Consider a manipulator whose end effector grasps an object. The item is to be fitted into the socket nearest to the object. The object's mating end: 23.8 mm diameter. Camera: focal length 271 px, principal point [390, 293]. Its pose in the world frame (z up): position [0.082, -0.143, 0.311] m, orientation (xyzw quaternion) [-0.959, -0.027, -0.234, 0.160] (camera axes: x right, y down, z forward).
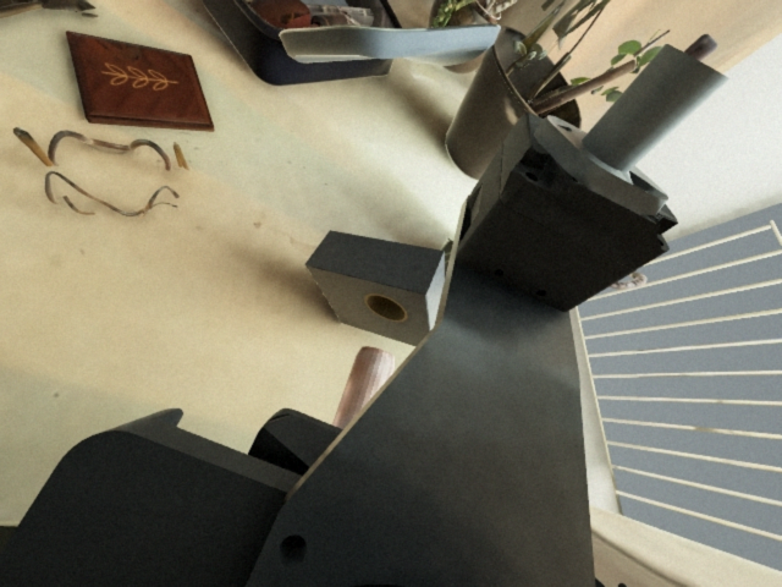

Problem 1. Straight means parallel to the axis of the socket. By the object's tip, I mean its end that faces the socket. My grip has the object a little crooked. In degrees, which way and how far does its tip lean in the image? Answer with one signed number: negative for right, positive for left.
8°

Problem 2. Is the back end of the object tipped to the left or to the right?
right

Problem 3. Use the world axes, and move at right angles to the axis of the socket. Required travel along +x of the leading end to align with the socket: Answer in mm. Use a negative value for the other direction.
-6.2

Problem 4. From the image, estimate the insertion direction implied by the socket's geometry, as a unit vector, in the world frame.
[0.46, 0.89, 0.00]

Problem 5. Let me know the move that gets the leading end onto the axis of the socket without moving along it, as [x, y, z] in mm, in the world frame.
[-6.2, 3.2, -2.6]

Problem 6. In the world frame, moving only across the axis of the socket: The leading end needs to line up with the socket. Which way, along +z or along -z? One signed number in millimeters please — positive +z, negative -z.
-2.6

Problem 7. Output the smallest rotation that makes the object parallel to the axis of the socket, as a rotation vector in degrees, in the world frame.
[1, -1, -8]

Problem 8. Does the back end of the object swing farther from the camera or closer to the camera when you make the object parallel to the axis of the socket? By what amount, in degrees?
1 degree closer

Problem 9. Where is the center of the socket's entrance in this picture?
[385, 308]

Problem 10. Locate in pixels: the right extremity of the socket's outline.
[404, 317]

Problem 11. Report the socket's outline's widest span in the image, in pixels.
41

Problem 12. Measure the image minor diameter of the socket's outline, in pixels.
18

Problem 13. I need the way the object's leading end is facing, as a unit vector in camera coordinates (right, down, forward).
[0.25, -0.85, 0.47]

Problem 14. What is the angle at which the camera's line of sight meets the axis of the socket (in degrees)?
64

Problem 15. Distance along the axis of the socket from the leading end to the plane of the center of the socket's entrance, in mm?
28.7 mm

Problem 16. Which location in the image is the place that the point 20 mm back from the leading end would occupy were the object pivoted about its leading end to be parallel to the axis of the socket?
[362, 385]

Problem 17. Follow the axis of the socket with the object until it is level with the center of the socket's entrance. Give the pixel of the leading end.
[396, 313]
